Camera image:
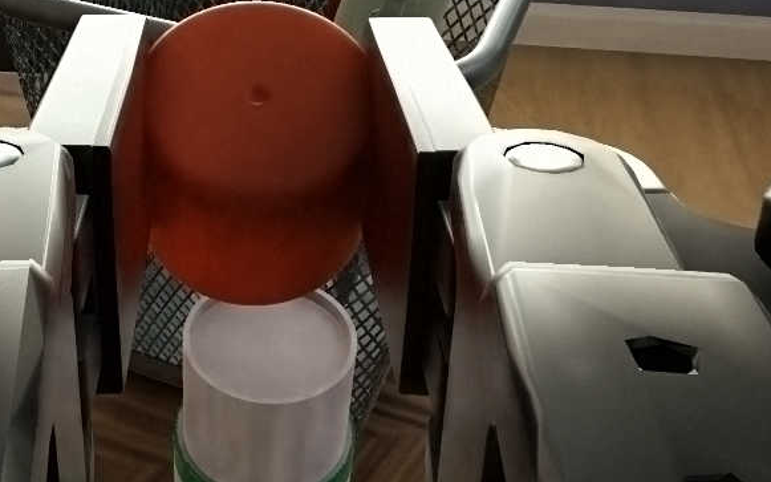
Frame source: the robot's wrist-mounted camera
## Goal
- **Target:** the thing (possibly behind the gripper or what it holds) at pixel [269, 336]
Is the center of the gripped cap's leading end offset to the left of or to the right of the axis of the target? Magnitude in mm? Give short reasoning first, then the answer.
Lower end at (252, 204), target at (269, 336)
Gap along the axis ≈ 25.8 mm
Pushed straight on, it lands at (246, 355)
Its miss has a component of 22.5 px left
Scale that way ≈ 7.59 px/mm
Offset = 22.5 / 7.59 = 3.0 mm
Answer: Left, 3.0 mm

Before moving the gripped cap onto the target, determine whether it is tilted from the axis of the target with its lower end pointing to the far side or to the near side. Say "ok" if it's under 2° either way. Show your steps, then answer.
If it were straight, the gripped cap would be seen about 50° from end-on
It's seen about 30° from end-on
Its top leans 50 - 30 = 20° to the near side, so its lower end points to the far side
Answer: Far side

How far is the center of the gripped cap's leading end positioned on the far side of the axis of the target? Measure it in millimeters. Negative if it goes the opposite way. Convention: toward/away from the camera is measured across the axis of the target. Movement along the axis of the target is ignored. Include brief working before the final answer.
Lower end at (252, 204), target at (269, 336)
Gap along the axis ≈ 25.8 mm
Pushed straight on, it lands at (246, 355)
Its miss has a component of 21.0 px to the near side
Scale that way ≈ 5.59 px/mm
Offset = 21.0 / 5.59 = 3.8 mm
Answer: -3.8
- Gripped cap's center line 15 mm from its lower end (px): (256, 131)
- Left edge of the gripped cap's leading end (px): (140, 197)
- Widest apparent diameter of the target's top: 176 px
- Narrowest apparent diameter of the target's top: 128 px
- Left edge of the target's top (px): (182, 331)
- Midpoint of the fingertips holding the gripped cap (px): (256, 108)
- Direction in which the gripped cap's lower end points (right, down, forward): [-0.01, 0.50, 0.87]
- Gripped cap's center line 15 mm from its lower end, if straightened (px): (257, 96)
